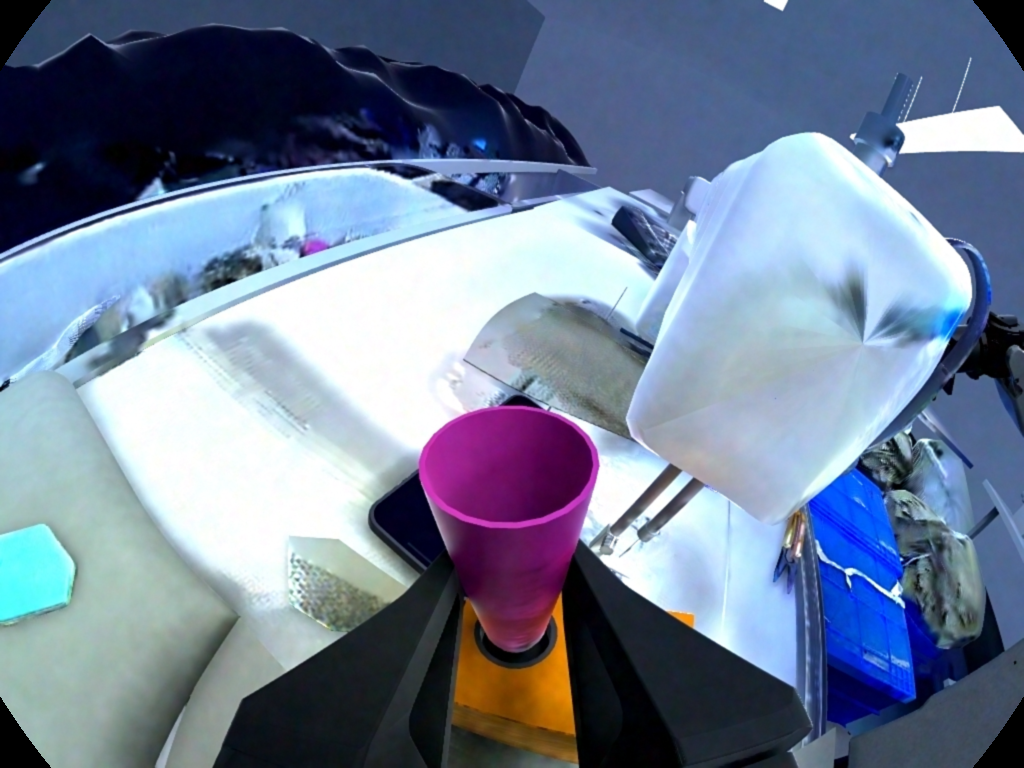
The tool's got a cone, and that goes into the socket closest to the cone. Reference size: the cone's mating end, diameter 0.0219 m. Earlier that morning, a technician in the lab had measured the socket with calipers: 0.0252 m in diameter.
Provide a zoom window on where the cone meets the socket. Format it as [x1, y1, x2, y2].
[420, 500, 640, 720]
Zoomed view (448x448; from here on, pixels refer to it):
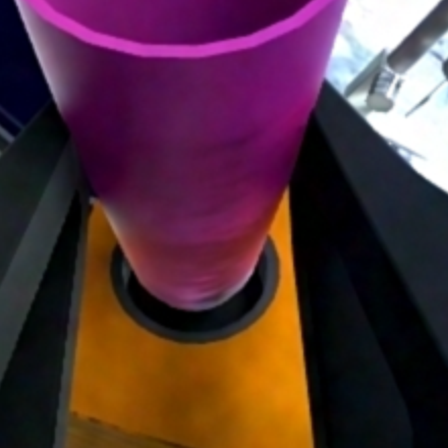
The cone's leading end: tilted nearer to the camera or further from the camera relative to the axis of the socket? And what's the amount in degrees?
0 degrees
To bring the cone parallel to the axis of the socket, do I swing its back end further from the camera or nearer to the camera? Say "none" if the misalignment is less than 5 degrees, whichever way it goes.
none
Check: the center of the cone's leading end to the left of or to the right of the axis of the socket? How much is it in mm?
0.2 mm left
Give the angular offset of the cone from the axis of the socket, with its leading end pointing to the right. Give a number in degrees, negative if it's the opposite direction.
1
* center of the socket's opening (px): [195, 267]
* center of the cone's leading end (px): [193, 267]
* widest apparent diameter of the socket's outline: 146 px
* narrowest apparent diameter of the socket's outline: 126 px
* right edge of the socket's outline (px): [268, 268]
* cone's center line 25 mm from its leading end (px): [192, 203]
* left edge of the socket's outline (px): [122, 264]
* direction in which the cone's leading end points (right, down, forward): [0.02, 0.85, 0.53]
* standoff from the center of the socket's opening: 1.2 mm
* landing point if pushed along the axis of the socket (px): [193, 270]
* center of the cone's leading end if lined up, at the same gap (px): [195, 265]
